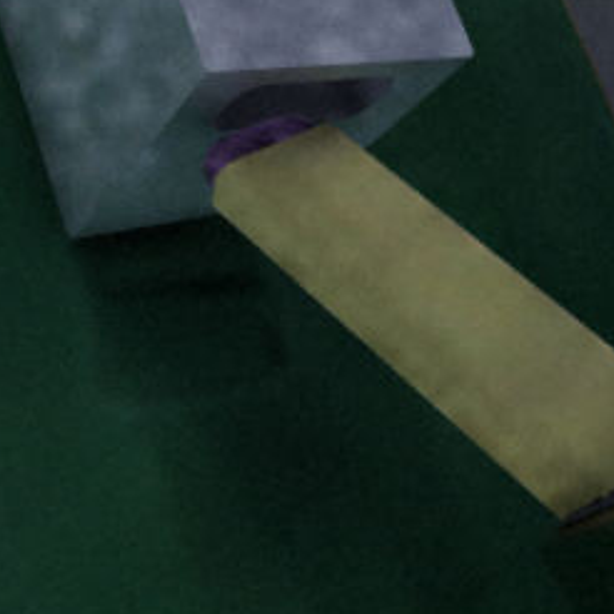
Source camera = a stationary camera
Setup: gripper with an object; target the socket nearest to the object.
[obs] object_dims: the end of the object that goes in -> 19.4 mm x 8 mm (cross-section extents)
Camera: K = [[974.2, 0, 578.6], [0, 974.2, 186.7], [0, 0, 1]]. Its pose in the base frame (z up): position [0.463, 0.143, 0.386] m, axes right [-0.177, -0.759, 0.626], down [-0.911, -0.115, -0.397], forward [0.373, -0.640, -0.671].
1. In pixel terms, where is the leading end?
[246, 139]
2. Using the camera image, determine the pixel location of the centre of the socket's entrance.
[307, 103]
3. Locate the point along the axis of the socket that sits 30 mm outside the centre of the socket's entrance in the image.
[384, 306]
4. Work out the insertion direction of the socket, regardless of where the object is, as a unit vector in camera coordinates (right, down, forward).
[-0.39, -0.91, 0.18]
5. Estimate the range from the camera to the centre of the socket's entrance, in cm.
13.9 cm
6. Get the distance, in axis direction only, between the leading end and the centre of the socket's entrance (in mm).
3
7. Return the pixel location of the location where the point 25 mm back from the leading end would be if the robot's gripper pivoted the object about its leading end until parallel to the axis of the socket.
[310, 316]
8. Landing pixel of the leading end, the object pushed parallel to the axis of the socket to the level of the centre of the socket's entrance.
[238, 119]
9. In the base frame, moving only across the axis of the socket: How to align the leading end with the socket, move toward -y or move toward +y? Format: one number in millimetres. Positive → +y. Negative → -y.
-8
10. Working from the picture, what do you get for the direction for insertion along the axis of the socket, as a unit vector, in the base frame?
[0.96, 0.28, 0.00]
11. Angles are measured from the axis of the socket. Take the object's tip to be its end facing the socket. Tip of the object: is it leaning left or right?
Left.
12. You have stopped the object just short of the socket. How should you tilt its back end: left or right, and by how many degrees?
Left, 25°
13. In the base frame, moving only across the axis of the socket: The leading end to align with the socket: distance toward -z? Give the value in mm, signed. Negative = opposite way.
-3
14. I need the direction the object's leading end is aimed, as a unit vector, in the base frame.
[0.77, 0.44, -0.47]
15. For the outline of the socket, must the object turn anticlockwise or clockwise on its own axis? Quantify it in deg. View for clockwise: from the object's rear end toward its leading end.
5° clockwise
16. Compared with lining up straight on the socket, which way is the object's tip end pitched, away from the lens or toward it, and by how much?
Away from the lens, 19°
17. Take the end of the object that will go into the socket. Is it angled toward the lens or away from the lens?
Away from the lens
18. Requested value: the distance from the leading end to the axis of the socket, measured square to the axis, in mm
9
